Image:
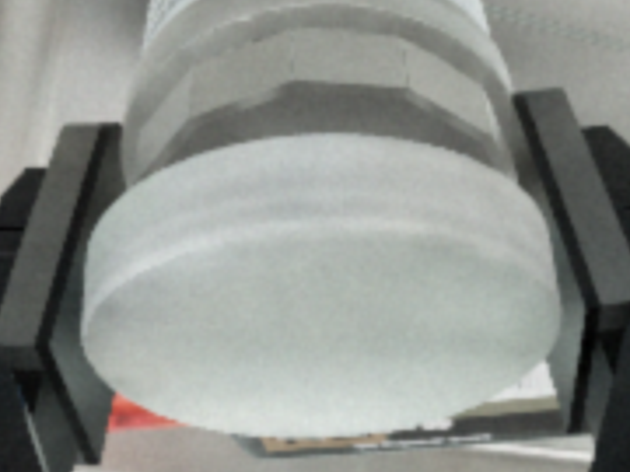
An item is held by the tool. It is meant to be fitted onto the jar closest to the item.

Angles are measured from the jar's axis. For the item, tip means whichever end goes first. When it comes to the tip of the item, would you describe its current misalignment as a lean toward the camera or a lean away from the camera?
Toward

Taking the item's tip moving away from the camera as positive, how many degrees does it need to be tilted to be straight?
12°

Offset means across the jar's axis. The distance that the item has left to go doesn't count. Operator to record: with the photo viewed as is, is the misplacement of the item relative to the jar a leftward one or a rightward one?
Leftward
